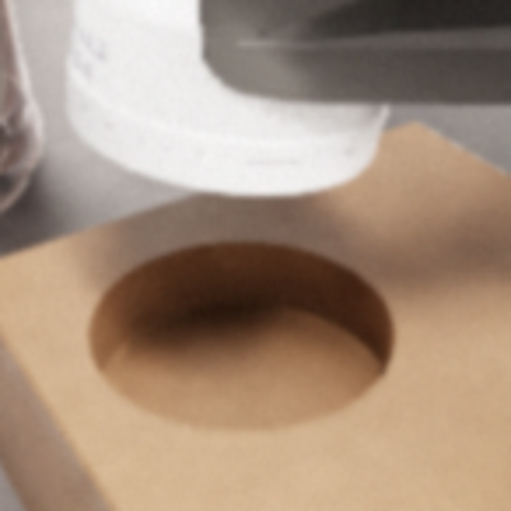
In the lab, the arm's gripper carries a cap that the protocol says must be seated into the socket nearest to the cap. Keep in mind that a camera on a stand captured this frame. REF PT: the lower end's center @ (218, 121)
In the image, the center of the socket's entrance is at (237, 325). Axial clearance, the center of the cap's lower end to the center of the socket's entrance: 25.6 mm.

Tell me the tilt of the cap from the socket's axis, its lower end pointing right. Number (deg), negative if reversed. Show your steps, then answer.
Lower end at (218, 121)
10 mm back along its center line: (233, 25)
If it were straight, that would be at (213, 27)
The difference has a component of 20.2 px right
At about 10.82 px/mm, that's 20.2 / 10.82 = 1.9 mm
Its rear end leans asin(1.9 / 10) = 11° that way, so its lower end points left
Answer: -11

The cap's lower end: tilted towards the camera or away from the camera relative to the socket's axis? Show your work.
If it were straight, the cap would be seen about 62° from end-on
It's seen about 66° from end-on
Its rear end leans 66 - 62 = 4° away from the camera, so its lower end points towards the camera
Answer: towards
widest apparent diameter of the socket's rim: 305 px
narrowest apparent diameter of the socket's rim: 189 px
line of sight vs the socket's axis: 52 deg
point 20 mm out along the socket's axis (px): (229, 166)
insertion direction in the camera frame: [0.13, 0.88, 0.46]
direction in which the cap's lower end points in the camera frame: [-0.07, 0.90, 0.44]
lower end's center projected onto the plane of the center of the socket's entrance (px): (230, 330)
